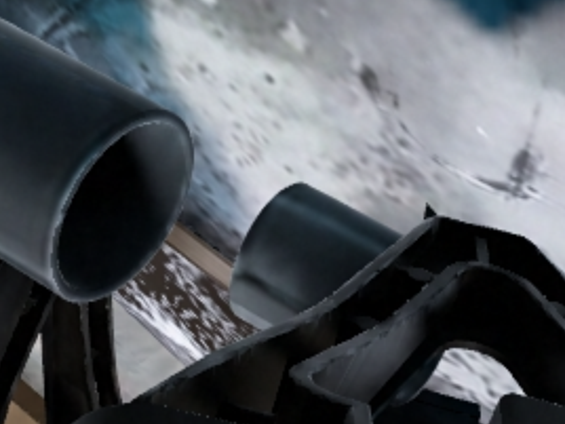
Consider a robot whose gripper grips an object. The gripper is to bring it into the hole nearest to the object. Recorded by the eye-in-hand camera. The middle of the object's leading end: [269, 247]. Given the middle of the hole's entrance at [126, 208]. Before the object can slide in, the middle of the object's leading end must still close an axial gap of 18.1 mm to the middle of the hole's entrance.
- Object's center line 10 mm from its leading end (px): [333, 283]
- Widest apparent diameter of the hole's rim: 188 px
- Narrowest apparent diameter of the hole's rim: 95 px
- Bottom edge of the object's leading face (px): [232, 313]
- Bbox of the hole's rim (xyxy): [59, 123, 187, 290]
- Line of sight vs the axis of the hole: 60 degrees
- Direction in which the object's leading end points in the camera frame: [-0.83, -0.44, 0.35]
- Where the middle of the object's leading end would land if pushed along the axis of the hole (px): [160, 185]
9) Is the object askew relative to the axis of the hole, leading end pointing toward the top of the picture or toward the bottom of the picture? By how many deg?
1 degree down
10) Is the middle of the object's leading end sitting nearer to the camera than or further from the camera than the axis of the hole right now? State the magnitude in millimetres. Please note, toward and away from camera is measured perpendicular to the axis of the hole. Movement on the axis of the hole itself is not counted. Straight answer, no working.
4.7 mm further
